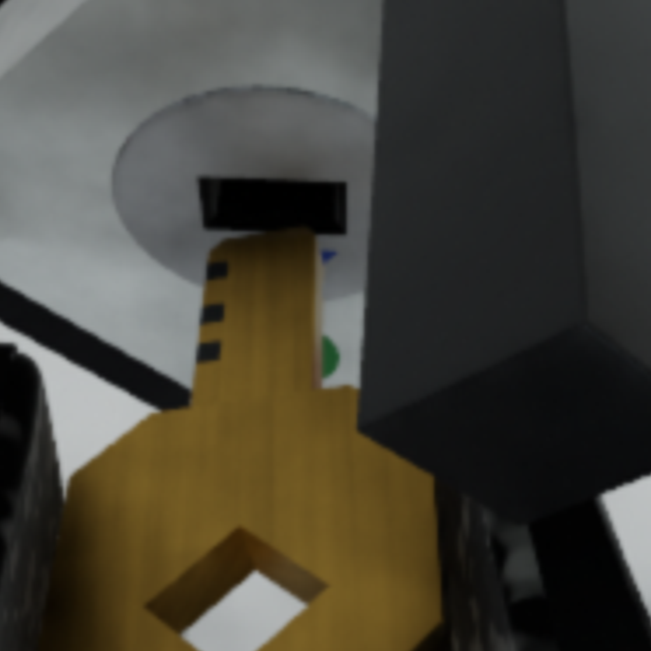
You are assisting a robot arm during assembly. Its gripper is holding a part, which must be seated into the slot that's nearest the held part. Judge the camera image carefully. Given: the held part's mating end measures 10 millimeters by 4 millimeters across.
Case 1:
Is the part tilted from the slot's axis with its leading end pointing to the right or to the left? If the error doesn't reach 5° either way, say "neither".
neither

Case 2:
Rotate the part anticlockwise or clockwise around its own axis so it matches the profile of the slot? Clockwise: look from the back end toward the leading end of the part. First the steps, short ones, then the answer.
Across its leading end, its midline runs from (219, 247) to (314, 232)
Matched to the slot, that would run from (218, 240) to (315, 240)
So it's rolled about 11° anticlockwise
=> Clockwise

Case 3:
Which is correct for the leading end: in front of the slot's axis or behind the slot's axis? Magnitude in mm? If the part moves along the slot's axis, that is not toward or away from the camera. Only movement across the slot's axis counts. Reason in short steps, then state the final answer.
Leading end at (267, 240), slot at (273, 206)
Gap along the axis ≈ 1.8 mm
Pushed straight in, it lands at (268, 225)
Its miss has a component of 19.5 px away from the viewer
Scale that way ≈ 7.03 px/mm
Offset = 19.5 / 7.03 = 2.8 mm
=> 2.8 mm behind

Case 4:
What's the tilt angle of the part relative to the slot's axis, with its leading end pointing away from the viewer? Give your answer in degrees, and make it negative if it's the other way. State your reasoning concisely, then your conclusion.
Leading end at (267, 240)
30 mm back along its center line: (252, 474)
If it were straight, that would be at (232, 529)
The difference has a component of 46.4 px toward the viewer
At about 6.13 px/mm, that's 46.4 / 6.13 = 7.6 mm
Its back end leans asin(7.6 / 30) = 15° that way, so its leading end points away from the viewer
=> 15

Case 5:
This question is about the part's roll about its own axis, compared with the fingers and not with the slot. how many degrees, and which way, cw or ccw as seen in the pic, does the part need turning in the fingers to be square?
15° cw

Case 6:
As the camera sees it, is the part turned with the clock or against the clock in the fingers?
against

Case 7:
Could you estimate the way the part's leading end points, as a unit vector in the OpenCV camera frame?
[0.03, -0.64, 0.76]
